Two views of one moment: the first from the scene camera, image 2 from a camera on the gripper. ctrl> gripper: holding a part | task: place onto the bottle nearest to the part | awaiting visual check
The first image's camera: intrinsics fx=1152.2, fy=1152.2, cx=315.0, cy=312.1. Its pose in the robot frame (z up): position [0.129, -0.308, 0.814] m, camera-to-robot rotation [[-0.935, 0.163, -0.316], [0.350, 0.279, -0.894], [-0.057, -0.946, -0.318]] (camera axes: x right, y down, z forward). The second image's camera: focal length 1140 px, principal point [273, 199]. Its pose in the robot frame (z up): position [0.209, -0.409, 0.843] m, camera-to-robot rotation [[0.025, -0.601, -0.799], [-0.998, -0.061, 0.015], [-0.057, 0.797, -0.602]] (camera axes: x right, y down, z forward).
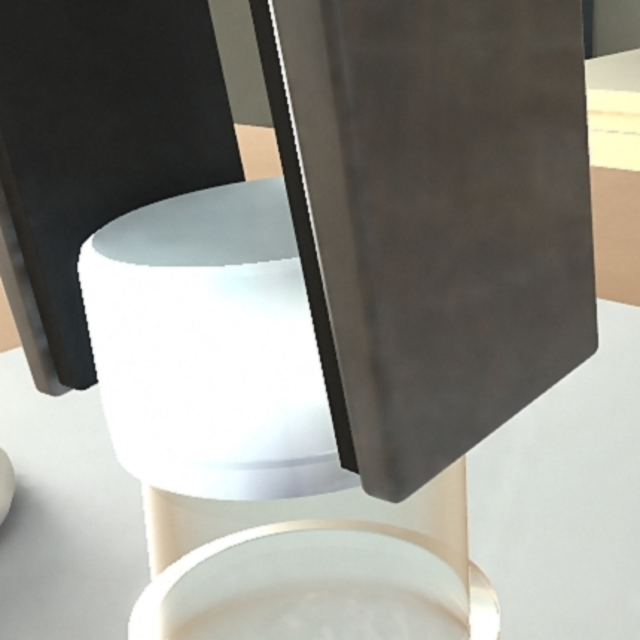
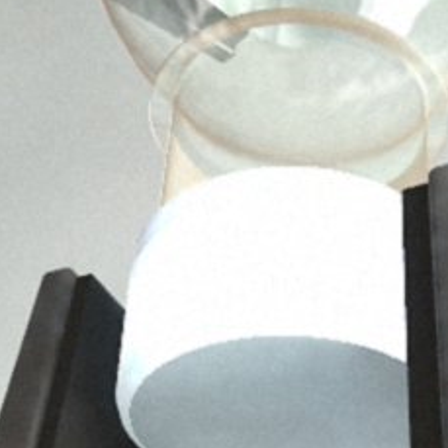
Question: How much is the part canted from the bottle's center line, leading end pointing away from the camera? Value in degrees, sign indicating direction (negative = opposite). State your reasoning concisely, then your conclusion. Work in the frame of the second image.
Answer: Leading end at [291, 271]
20 mm back along its center line: [288, 420]
If it were straight, that would be at [283, 425]
The difference has a component of 5.0 px toward the camera
At about 4.14 px/mm, that's 5.0 / 4.14 = 1.2 mm
Its tail end leans asin(1.2 / 20) = 3° that way, so its leading end points away from the camera
=> +3
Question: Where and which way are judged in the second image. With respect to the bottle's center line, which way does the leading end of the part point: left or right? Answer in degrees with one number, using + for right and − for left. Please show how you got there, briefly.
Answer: Leading end at [291, 271]
20 mm back along its center line: [288, 420]
If it were straight, that would be at [283, 425]
The difference has a component of 5.3 px right
At about 9.28 px/mm, that's 5.3 / 9.28 = 0.6 mm
Its tail end leans asin(0.6 / 20) = 2° that way, so its leading end points left
=> -2
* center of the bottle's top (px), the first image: [301, 443]
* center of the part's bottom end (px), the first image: [299, 411]
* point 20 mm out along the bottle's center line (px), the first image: [289, 252]
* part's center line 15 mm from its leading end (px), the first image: [279, 268]
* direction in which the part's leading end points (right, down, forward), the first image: [0.12, 0.94, 0.31]
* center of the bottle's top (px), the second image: [291, 247]
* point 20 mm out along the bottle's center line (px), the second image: [283, 396]
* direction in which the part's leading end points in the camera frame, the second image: [0.03, -0.76, 0.65]
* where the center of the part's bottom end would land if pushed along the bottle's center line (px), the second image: [293, 247]
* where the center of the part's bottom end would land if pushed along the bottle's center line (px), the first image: [301, 442]
